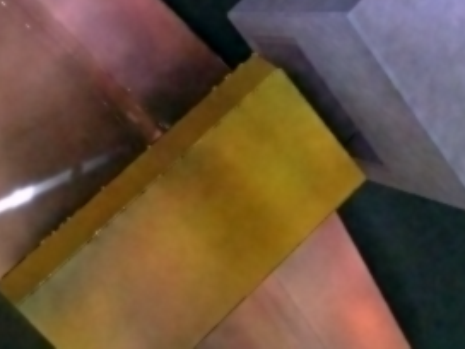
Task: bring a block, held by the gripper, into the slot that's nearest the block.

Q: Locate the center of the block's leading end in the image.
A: [310, 113]

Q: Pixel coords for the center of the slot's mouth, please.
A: [319, 102]

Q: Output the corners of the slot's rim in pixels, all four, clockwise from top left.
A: [256, 42], [296, 44], [384, 165], [338, 153]

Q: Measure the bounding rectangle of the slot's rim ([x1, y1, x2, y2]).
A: [256, 42, 384, 165]

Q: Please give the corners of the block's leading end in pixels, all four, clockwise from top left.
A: [254, 50], [280, 66], [368, 179], [336, 154]

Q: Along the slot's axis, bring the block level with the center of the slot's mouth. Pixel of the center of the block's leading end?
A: [323, 99]

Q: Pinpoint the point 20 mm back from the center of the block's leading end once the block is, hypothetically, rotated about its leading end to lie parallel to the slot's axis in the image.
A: [225, 208]

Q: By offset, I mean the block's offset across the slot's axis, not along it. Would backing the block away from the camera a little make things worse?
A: No

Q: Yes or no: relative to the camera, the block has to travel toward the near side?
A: No

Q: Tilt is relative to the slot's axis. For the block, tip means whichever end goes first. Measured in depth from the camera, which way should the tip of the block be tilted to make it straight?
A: Away from the camera

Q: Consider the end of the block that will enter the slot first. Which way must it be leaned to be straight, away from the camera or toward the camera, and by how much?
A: Away from the camera, 13°

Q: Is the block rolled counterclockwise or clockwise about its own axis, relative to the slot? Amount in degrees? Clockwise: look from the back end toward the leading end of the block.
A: Clockwise, 1°

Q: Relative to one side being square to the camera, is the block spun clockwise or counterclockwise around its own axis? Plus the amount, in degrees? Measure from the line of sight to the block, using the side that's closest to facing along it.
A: Clockwise, 29°
